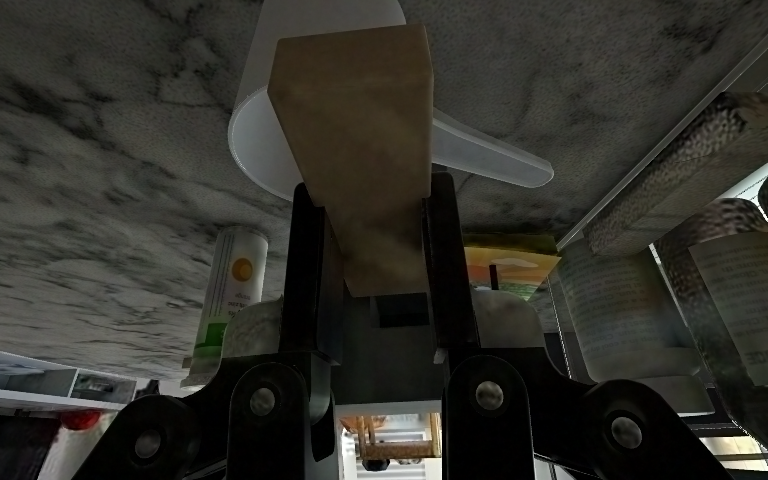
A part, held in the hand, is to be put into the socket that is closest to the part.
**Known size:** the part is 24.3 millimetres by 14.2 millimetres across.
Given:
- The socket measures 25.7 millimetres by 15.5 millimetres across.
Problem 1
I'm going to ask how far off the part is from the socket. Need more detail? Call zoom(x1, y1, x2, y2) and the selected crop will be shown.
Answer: zoom(260, 40, 620, 400)
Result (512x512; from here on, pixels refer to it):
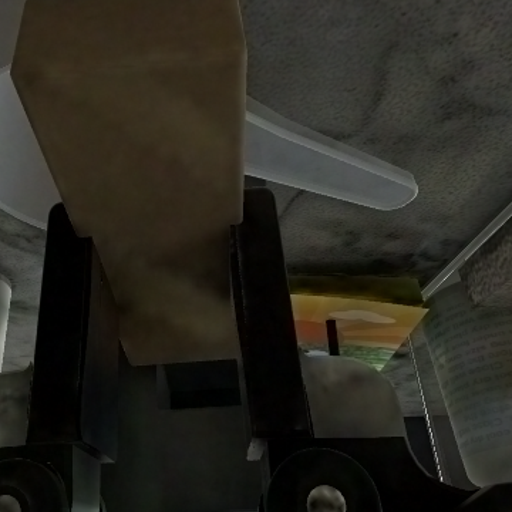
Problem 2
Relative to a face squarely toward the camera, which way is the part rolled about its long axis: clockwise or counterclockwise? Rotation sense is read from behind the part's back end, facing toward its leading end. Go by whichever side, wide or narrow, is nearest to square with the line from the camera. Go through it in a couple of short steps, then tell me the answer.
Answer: Across its leading end, its midline runs from (130, 338) to (236, 330)
Square to the camera, that would run from (130, 344) to (235, 325)
So it's rolled about 7° clockwise
Answer: clockwise
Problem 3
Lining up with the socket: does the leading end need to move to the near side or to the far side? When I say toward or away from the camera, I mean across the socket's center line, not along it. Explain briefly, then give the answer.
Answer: Leading end at (183, 334), socket at (211, 373)
Gap along the axis ≈ 7.0 mm
Pushed straight in, it lands at (185, 346)
Its miss has a component of 30.7 px to the far side
Scale that way ≈ 4.01 px/mm
Offset = 30.7 / 4.01 = 7.7 mm
Answer: near side
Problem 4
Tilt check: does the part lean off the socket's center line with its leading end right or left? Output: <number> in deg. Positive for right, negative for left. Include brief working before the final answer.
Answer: Leading end at (183, 334)
50 mm back along its center line: (156, 183)
If it were straight, that would be at (159, 198)
The difference has a component of 1.7 px left
At about 6.85 px/mm, that's 1.7 / 6.85 = 0.2 mm
Its back end leans asin(0.2 / 50) = 0° that way
Answer: 0
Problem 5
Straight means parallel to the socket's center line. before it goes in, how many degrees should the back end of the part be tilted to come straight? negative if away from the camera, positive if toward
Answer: +3°
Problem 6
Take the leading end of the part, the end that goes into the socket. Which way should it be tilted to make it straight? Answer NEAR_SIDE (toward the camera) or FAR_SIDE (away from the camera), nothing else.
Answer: FAR_SIDE
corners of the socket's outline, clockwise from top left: (156, 346), (263, 339), (271, 403), (157, 410)
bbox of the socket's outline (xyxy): [156, 339, 271, 410]
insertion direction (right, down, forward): [0.08, 0.48, 0.87]
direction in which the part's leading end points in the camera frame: [0.09, 0.53, 0.84]
